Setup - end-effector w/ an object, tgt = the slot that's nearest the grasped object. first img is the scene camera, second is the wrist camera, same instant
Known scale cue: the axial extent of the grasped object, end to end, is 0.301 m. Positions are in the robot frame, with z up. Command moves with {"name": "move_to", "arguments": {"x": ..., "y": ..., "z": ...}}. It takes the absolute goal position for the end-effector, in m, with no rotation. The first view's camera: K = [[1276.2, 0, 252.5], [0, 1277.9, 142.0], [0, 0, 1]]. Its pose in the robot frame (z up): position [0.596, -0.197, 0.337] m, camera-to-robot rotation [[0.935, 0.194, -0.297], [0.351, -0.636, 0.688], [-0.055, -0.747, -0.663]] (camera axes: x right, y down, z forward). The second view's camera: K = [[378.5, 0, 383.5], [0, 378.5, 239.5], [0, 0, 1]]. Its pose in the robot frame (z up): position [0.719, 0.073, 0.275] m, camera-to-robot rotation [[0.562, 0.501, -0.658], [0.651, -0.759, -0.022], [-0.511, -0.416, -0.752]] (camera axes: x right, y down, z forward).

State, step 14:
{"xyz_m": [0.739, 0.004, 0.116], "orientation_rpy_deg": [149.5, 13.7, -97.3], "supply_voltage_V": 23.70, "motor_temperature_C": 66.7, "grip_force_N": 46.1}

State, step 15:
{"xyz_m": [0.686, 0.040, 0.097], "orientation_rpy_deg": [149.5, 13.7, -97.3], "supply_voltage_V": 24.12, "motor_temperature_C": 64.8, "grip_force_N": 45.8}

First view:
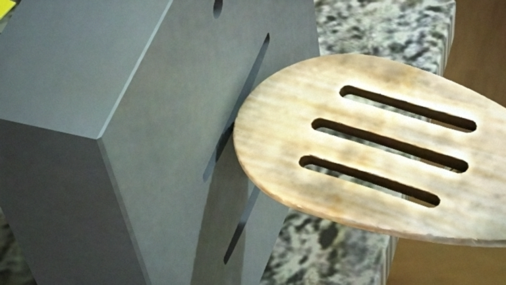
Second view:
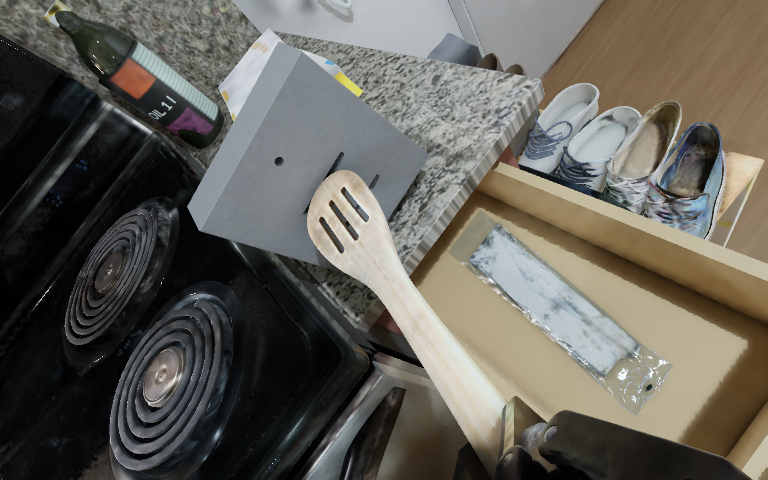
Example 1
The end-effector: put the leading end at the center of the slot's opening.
{"name": "move_to", "arguments": {"x": 0.683, "y": 0.043, "z": 0.093}}
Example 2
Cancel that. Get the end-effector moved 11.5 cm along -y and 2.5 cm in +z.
{"name": "move_to", "arguments": {"x": 0.686, "y": -0.075, "z": 0.122}}
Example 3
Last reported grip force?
45.8 N
